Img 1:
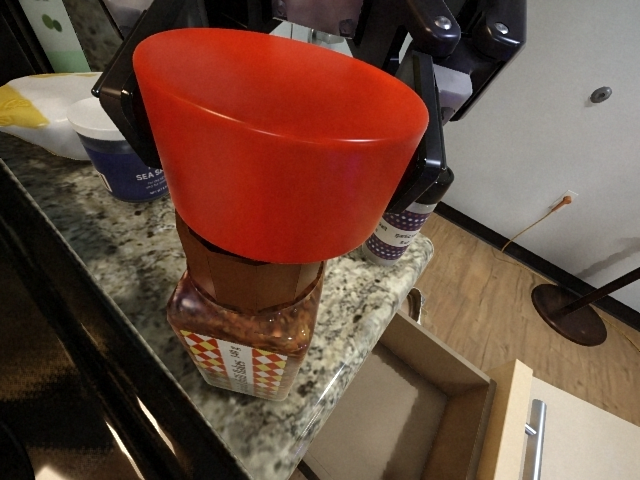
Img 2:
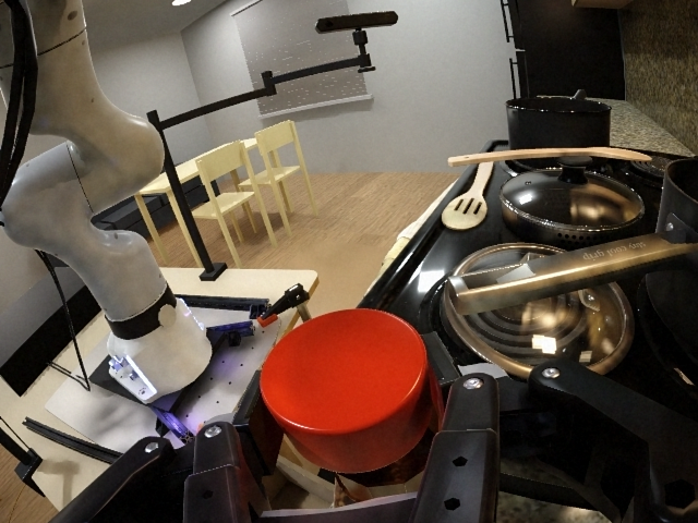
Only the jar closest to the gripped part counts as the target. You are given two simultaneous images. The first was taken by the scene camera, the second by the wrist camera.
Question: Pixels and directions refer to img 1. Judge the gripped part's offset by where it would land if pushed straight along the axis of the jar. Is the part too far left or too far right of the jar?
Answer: right

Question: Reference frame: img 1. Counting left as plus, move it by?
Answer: 6.7 mm

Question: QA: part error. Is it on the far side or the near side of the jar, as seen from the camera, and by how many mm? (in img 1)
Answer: Near side, 5.5 mm

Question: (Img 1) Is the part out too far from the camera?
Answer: No

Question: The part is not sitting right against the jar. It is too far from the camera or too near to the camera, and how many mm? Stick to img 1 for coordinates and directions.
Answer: Too near to the camera, by 5.5 mm.
